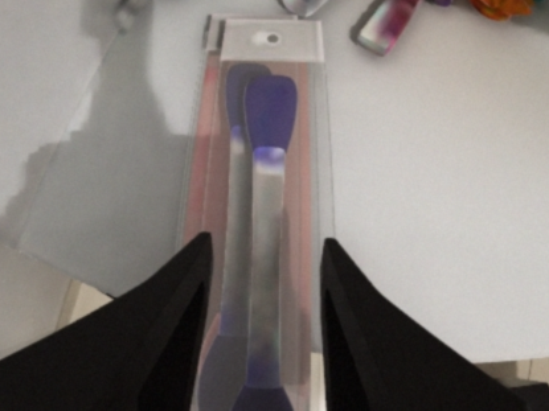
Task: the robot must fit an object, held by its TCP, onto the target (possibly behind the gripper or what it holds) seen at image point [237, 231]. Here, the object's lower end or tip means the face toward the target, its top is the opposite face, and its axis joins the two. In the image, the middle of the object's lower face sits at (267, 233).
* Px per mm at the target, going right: 2.9

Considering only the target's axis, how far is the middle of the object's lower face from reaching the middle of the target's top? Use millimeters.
Unclear from nearly end-on: roughly 0 to 7 mm. A side view would help.
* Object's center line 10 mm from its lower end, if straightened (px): (267, 226)
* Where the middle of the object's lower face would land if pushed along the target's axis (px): (267, 234)

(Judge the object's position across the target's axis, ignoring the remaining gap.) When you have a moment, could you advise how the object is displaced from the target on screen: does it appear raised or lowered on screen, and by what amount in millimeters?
Lowered, 1 mm
